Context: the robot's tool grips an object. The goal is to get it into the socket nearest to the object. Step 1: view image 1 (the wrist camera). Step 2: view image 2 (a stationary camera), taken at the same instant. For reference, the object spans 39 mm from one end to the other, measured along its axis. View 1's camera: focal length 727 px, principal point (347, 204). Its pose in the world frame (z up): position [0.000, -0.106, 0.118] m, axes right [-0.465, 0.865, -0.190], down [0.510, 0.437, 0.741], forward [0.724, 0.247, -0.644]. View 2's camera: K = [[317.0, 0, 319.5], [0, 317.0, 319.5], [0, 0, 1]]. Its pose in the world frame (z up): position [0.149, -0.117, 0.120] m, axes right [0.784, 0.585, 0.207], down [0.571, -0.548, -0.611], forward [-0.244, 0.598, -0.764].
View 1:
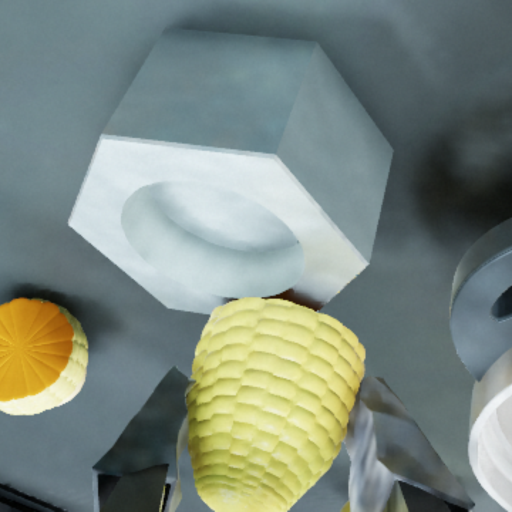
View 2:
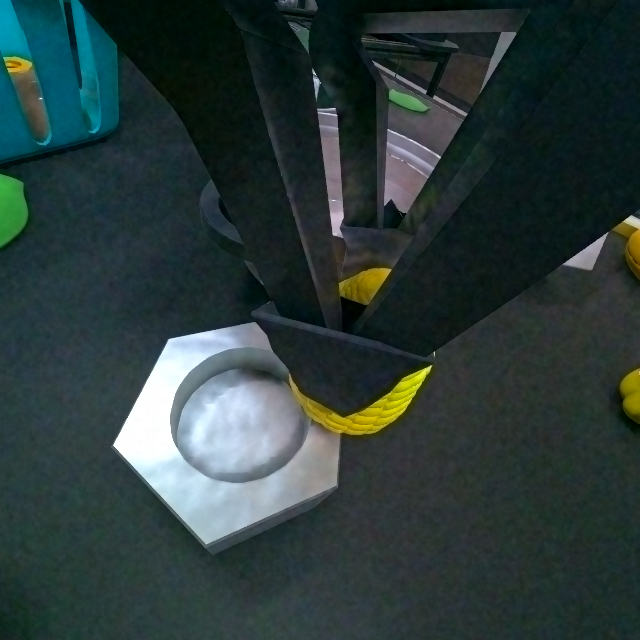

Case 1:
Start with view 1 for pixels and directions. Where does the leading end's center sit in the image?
(286, 341)
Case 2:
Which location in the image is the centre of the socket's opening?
(212, 245)
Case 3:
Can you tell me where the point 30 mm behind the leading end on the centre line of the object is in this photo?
(250, 471)
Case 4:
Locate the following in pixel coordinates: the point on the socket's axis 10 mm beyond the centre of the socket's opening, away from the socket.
(196, 284)
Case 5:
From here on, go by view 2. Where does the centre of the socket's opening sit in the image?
(245, 405)
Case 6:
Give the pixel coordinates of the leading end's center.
(347, 375)
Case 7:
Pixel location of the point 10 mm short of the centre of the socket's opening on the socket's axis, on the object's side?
(246, 389)
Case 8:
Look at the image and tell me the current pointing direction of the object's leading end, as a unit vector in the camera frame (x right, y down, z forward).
[-0.22, 0.61, 0.76]
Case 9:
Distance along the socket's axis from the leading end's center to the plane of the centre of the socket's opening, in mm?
3.9 mm
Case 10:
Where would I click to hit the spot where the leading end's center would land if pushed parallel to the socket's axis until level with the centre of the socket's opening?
(344, 381)
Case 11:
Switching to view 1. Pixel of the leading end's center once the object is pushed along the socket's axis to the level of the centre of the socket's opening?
(290, 327)
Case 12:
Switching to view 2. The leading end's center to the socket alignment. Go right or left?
left
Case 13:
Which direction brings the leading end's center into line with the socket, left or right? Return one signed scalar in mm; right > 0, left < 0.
-25.1
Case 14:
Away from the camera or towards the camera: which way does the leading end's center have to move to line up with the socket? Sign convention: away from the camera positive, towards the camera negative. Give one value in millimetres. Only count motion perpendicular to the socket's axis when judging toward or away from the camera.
-18.1
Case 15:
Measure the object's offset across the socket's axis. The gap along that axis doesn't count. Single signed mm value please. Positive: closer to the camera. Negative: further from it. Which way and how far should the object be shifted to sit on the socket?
18.1
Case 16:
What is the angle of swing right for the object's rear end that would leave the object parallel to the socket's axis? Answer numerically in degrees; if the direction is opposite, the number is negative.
0
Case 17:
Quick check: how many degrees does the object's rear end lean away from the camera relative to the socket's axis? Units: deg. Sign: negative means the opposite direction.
0
